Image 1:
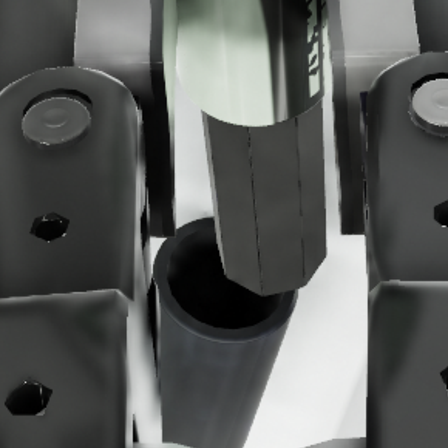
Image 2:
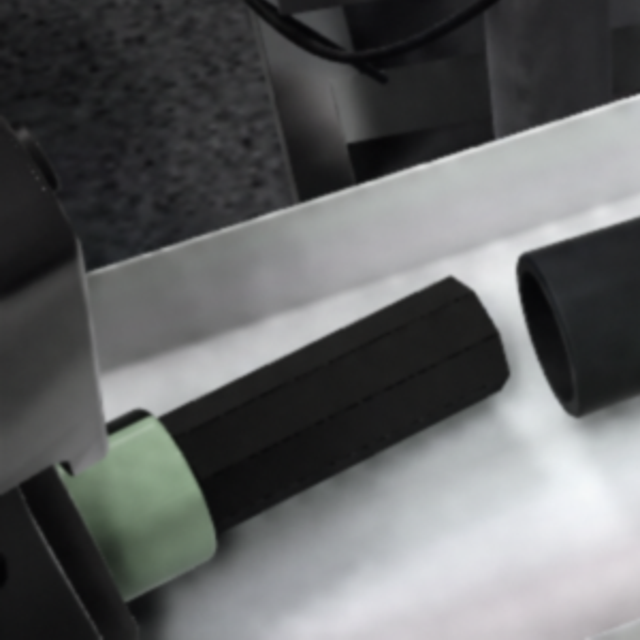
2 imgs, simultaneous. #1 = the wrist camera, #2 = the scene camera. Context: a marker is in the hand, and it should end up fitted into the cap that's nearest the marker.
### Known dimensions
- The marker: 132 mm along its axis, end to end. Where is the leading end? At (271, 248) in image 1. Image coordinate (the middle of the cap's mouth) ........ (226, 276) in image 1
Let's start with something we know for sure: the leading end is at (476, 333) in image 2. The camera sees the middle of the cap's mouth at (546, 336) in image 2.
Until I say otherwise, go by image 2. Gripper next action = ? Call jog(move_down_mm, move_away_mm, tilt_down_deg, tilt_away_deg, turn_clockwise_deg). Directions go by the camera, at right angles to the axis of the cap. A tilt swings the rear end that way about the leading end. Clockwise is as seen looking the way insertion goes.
jog(2.9, -3.8, -7, 9, 0)
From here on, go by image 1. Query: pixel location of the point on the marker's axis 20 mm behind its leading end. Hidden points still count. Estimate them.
(264, 154)
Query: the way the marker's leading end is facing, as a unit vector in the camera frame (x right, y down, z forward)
[0.07, 0.64, 0.77]
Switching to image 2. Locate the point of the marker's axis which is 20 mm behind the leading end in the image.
(316, 412)
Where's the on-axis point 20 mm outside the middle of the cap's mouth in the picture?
(372, 396)
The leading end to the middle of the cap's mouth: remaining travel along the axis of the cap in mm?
7 mm
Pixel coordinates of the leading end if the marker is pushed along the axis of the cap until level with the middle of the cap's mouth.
(531, 314)
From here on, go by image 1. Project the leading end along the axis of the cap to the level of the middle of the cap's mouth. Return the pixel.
(263, 276)
